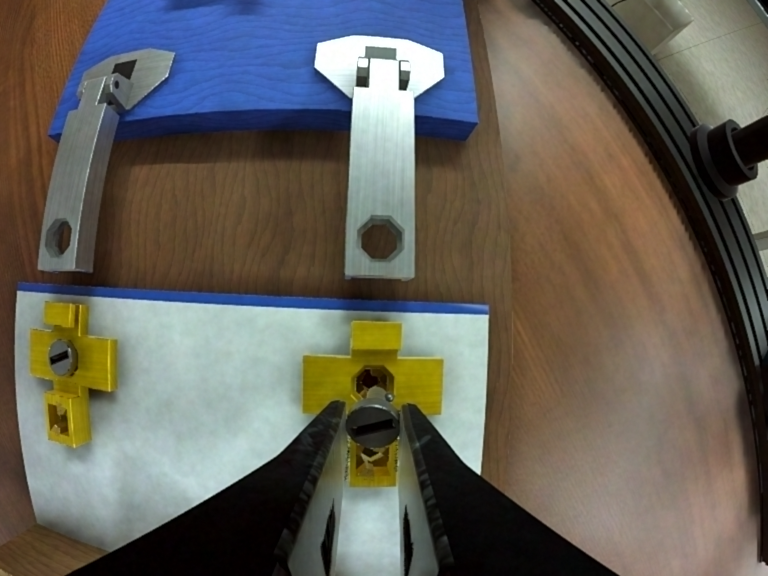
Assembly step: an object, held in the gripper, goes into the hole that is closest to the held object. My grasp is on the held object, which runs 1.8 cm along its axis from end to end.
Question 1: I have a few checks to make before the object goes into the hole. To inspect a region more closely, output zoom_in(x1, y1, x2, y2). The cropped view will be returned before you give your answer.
zoom_in(320, 350, 420, 450)
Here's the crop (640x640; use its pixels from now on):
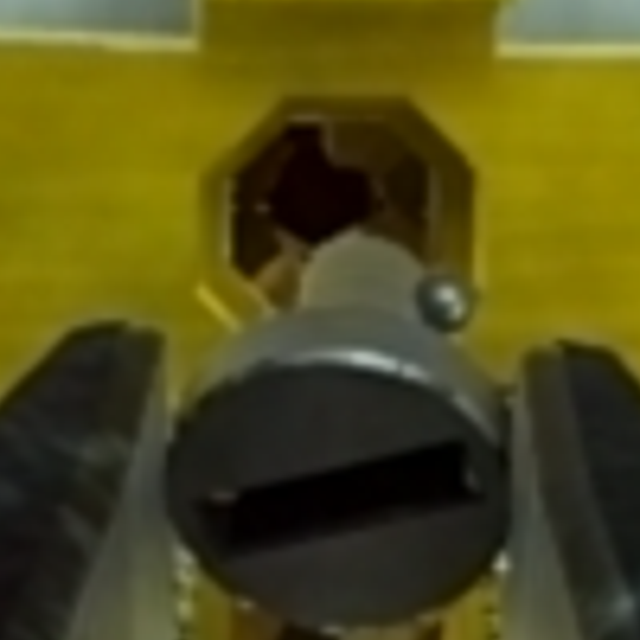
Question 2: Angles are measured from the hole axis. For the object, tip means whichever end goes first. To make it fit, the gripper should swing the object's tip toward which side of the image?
Left
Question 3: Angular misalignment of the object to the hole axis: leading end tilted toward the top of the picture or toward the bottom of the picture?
Up
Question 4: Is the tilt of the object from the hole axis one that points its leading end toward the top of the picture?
Yes
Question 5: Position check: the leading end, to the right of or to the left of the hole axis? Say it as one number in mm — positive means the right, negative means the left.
0.1
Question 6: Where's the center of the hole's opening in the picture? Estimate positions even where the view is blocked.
(343, 237)
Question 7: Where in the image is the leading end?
(368, 275)
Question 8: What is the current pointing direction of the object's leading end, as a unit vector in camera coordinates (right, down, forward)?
[0.05, -0.25, 0.97]
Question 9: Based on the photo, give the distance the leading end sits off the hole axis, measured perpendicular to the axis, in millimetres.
0.1 mm
